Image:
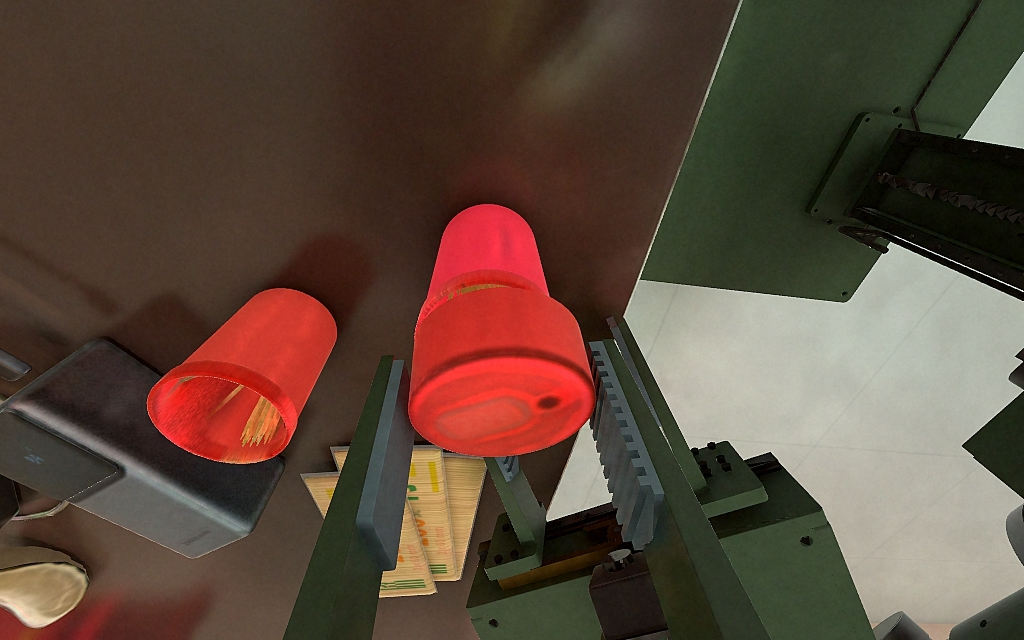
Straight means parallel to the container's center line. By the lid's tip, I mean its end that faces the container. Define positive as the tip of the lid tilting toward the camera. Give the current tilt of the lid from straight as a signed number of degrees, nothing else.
12
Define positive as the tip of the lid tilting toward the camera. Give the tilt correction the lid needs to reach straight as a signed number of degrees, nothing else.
-12
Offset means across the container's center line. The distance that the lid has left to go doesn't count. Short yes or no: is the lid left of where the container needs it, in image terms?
No
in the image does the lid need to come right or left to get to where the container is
left
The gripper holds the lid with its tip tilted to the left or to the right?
The tip is tilted to the left.
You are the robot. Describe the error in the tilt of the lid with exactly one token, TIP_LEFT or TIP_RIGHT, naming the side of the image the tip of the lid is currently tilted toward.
TIP_LEFT
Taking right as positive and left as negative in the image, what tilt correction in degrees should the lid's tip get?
2°
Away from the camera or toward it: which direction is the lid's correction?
Away from the camera.
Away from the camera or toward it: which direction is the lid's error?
Toward the camera.
